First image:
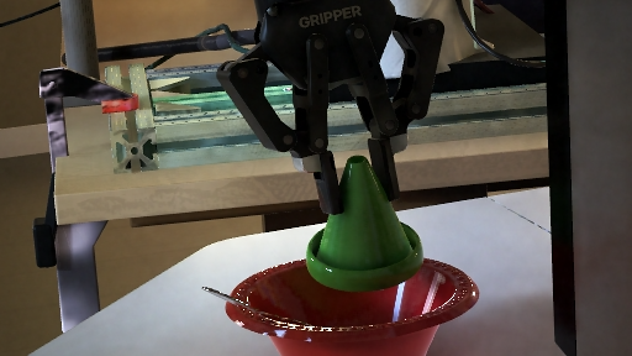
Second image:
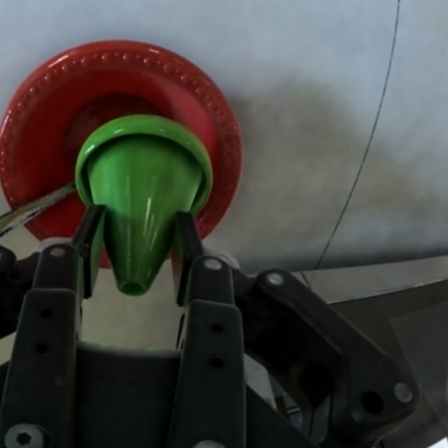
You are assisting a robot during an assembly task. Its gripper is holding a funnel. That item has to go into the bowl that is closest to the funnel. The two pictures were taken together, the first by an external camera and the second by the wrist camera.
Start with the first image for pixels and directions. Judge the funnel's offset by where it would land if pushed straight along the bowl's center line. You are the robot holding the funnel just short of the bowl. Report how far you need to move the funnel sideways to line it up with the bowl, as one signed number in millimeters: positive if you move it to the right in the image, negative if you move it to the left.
-9.2 mm

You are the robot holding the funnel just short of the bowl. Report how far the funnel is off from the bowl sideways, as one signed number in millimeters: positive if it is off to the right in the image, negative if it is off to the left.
+9.2 mm

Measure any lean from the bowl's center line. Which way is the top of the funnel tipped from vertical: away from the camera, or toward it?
toward

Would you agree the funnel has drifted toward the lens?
No
